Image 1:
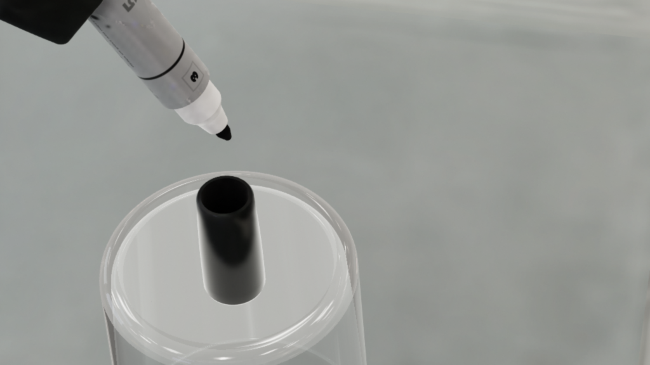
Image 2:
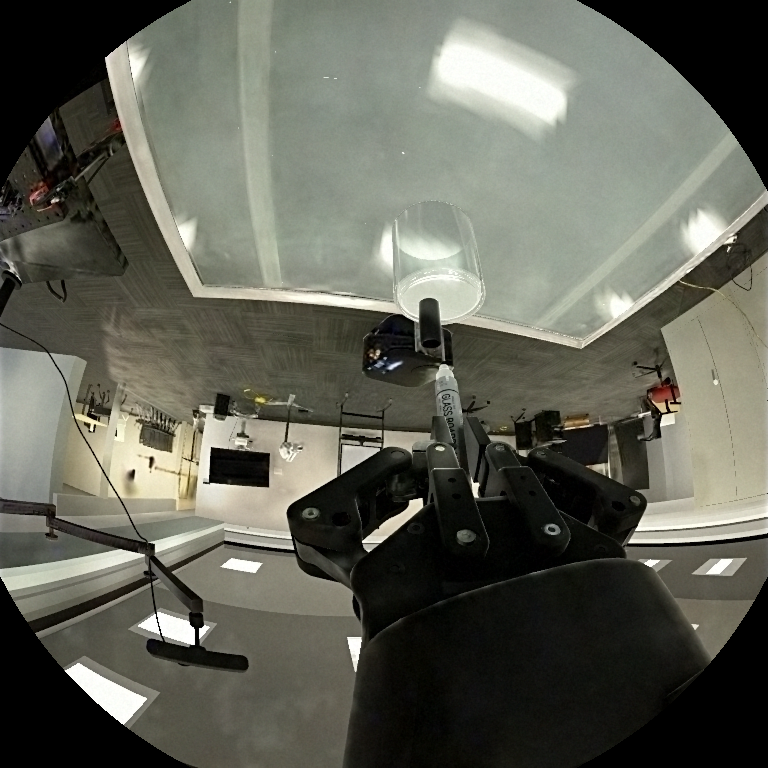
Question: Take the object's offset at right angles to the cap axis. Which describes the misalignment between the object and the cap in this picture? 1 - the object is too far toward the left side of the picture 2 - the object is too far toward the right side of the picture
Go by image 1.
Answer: 2

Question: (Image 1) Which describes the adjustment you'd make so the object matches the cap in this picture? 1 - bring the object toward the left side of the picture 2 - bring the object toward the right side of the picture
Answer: 1

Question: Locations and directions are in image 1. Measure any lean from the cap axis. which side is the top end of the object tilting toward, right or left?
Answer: left

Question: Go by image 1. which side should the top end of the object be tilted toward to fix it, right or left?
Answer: right

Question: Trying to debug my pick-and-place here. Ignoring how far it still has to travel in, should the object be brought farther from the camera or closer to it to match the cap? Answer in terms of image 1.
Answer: Closer
